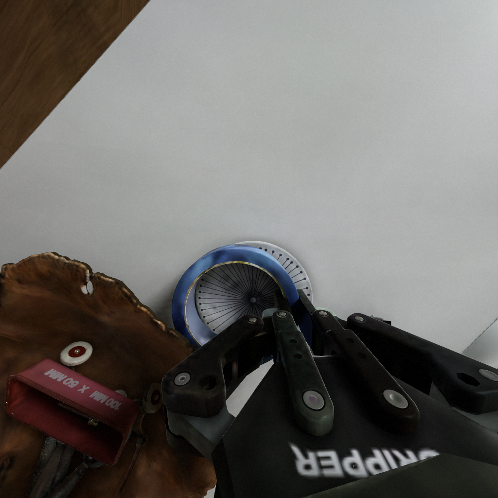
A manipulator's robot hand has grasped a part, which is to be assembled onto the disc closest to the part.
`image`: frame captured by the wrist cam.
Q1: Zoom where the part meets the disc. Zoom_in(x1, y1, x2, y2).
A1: zoom_in(80, 180, 380, 480)
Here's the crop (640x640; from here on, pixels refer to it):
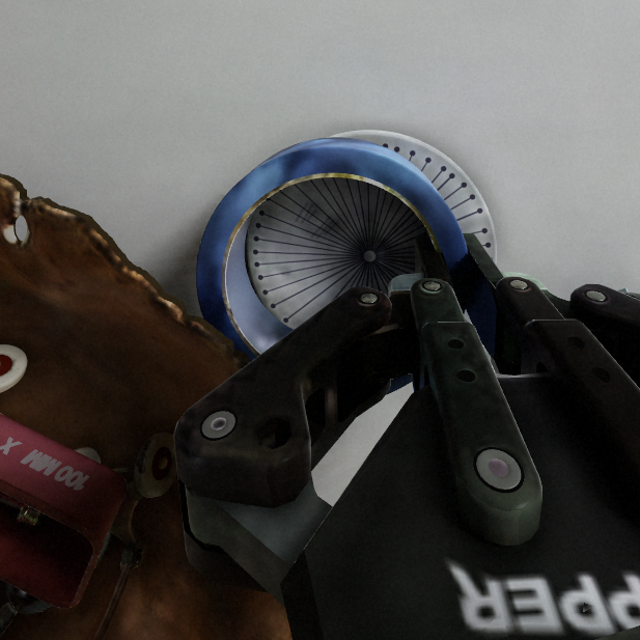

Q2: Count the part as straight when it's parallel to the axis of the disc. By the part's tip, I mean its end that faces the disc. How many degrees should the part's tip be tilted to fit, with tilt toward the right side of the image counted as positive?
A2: 4°

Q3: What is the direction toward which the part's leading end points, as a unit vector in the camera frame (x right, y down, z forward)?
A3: [-0.01, -0.15, 0.99]

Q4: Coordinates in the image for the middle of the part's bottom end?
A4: (336, 254)

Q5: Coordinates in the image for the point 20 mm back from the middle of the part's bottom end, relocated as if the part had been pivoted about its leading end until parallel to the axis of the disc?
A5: (329, 277)

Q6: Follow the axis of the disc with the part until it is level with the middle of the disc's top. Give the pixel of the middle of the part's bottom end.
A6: (338, 249)

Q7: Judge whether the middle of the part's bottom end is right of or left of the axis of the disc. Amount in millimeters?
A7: Left, 13.0 mm
